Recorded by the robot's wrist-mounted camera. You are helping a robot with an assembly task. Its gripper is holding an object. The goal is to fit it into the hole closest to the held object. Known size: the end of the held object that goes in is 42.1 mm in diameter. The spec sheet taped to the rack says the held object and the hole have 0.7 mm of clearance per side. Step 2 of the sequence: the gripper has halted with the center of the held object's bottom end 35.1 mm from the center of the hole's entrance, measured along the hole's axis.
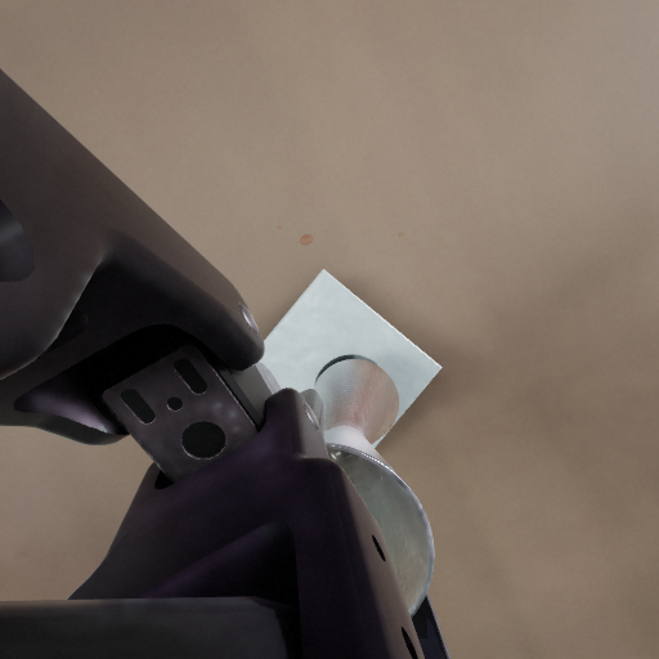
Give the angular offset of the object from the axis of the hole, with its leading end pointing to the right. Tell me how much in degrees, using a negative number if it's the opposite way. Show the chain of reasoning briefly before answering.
Leading end at [355, 402]
50 mm back along its center line: [346, 439]
If it were straight, that would be at [363, 429]
The difference has a component of 16.9 px to the left
At about 2.73 px/mm, that's 16.9 / 2.73 = 6.2 mm
Its tail end leans asin(6.2 / 50) = 7° that way, so its leading end points to the right
Answer: 7

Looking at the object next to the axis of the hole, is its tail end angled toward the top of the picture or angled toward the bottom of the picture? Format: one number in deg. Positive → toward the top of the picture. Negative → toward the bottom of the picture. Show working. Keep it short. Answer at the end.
Leading end at [355, 402]
50 mm back along its center line: [346, 439]
If it were straight, that would be at [363, 429]
The difference has a component of 10.2 px toward the bottom of the picture
At about 2.7 px/mm, that's 10.2 / 2.7 = 3.8 mm
Its tail end leans asin(3.8 / 50) = 4° that way, so its leading end points toward the top of the picture
Answer: -4

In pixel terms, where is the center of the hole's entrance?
[351, 392]

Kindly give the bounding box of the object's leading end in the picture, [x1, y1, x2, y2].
[312, 359, 398, 444]

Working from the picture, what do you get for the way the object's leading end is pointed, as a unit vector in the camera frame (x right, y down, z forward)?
[0.12, -0.10, 0.99]

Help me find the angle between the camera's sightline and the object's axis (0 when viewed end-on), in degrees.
16

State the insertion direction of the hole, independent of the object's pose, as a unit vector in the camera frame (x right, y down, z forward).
[0.00, -0.03, 1.00]

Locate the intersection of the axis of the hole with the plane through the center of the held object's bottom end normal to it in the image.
[355, 405]

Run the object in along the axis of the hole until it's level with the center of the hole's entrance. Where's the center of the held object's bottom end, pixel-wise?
[351, 389]
